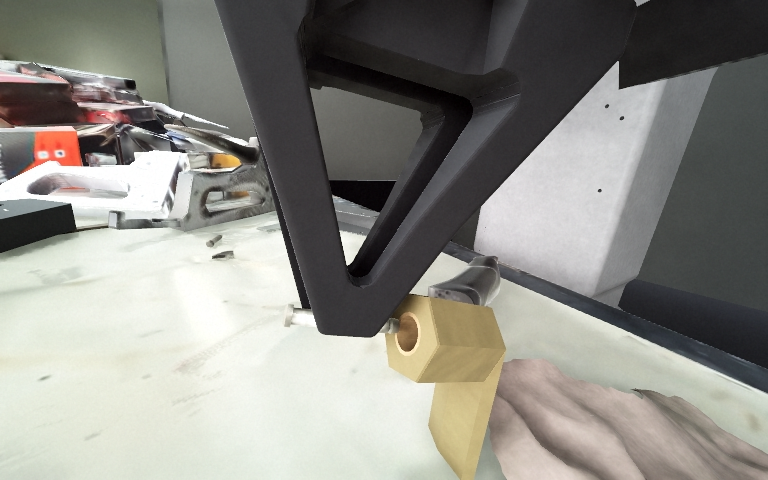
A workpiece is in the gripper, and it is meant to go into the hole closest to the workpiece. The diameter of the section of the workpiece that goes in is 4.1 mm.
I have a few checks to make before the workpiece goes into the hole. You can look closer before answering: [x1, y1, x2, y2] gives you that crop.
[280, 250, 450, 420]
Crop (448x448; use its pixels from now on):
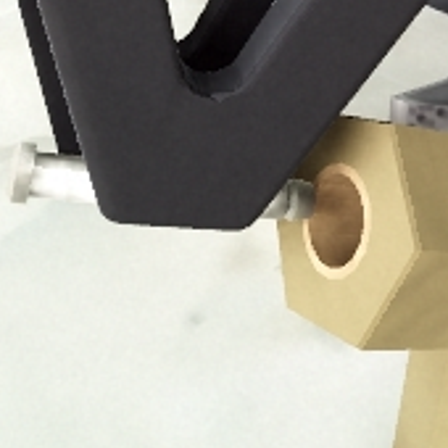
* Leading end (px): [309, 201]
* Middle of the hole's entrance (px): [334, 219]
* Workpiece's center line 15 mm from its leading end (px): [164, 187]
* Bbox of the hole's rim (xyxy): [308, 173, 364, 268]
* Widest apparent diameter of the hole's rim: 95 px
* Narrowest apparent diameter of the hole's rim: 55 px
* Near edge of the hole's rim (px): [364, 223]
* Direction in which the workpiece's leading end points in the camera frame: [0.95, 0.17, 0.25]
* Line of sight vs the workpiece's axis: 70.6°

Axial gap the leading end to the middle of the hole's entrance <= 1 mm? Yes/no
Yes

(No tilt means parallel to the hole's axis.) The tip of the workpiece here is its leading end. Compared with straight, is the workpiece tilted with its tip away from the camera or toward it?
It's tilted with its tip toward the camera.

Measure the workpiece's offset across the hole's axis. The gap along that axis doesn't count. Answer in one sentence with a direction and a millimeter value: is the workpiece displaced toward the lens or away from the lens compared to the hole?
It is displaced 3.4 mm away from the lens.

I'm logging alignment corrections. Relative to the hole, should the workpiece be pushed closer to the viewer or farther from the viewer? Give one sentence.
It should be pushed closer to the viewer.
